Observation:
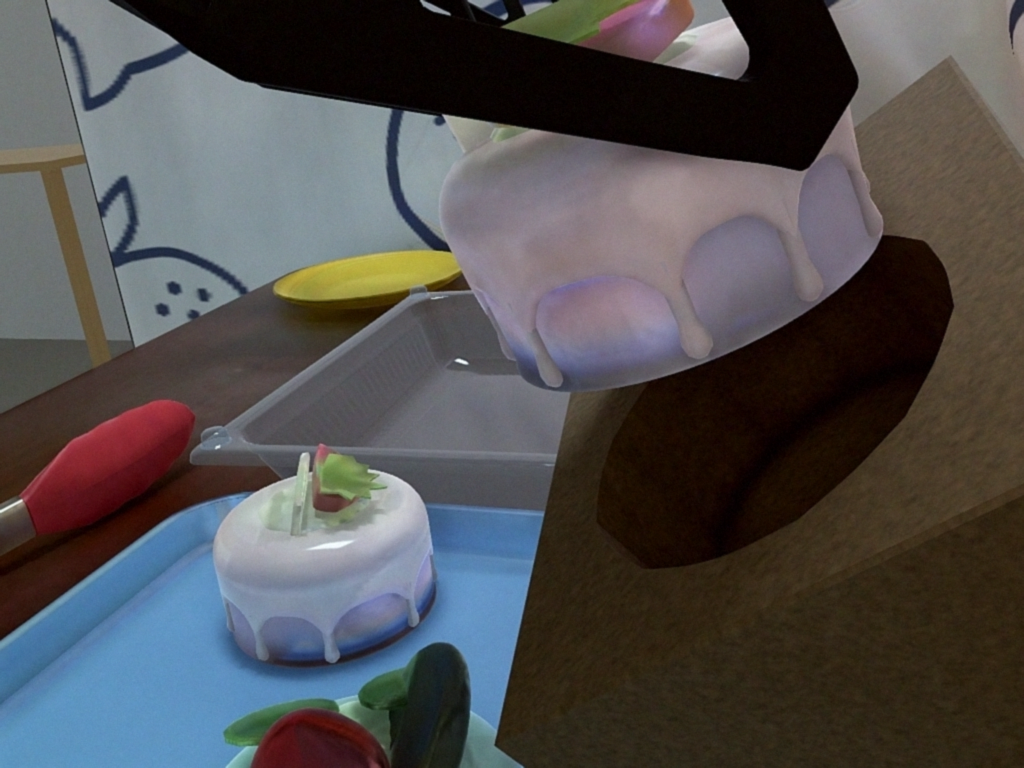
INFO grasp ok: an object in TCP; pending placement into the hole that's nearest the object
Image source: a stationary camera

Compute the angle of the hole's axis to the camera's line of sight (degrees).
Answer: 62

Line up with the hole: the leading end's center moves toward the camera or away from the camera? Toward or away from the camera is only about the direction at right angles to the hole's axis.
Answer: Toward

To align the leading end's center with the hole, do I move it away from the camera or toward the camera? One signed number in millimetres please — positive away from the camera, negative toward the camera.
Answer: -17.7

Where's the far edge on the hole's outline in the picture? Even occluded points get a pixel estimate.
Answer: [694, 330]

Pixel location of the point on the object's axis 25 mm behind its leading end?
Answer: [632, 156]

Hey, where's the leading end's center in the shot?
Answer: [687, 287]

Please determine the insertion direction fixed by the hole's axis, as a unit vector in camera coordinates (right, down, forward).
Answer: [0.71, 0.64, 0.30]

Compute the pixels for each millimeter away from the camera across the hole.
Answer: 2.9

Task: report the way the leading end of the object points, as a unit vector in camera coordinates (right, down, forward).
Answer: [0.43, 0.83, 0.35]

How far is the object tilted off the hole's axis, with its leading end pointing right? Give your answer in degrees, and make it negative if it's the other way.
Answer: -20

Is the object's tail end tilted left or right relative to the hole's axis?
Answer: Right

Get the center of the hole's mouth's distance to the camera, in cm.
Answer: 15.7 cm

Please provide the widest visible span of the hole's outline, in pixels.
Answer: 436

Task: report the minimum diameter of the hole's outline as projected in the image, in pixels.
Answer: 210

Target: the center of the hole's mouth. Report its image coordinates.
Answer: [752, 391]

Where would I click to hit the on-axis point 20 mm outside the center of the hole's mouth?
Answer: [671, 310]
